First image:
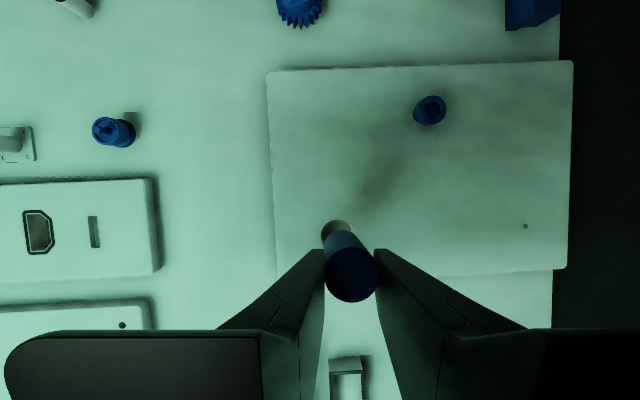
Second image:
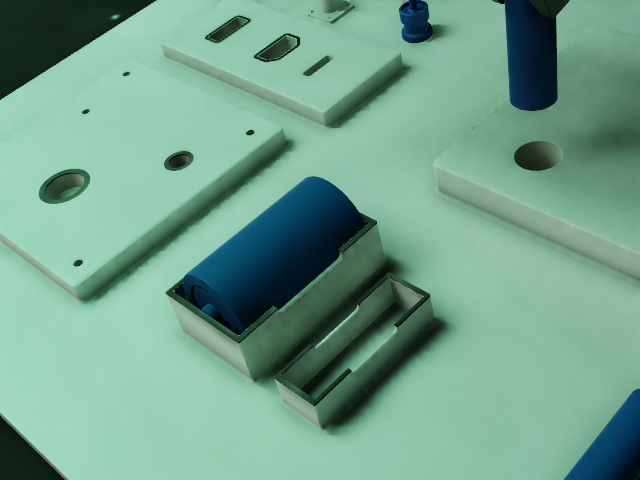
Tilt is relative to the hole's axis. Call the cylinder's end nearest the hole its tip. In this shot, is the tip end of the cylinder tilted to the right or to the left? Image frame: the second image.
It's tilted to the left.
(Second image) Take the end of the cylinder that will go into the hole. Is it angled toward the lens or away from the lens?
Toward the lens
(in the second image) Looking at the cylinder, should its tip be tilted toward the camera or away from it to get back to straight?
away
